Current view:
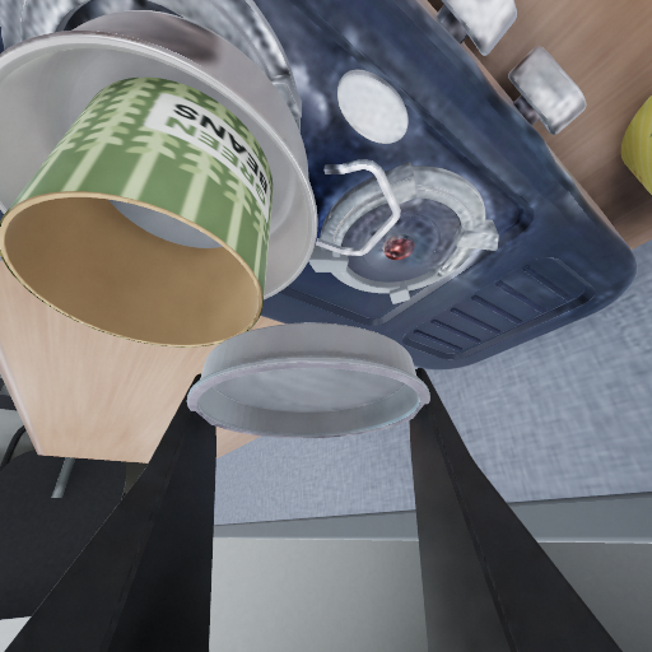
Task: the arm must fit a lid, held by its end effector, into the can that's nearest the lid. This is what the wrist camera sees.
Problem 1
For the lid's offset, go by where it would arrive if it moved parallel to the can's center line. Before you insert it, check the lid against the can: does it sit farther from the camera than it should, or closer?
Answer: Farther
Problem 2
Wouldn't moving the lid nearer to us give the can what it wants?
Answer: Yes
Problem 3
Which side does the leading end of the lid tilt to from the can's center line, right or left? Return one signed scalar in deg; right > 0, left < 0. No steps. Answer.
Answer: -1
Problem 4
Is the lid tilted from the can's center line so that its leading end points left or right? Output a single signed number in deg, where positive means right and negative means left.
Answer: -1
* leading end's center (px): [310, 375]
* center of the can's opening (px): [147, 292]
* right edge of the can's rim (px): [258, 310]
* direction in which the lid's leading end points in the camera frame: [-0.03, -0.85, 0.52]
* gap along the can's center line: 18.2 mm
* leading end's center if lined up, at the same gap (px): [127, 350]
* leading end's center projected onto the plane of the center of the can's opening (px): [310, 323]
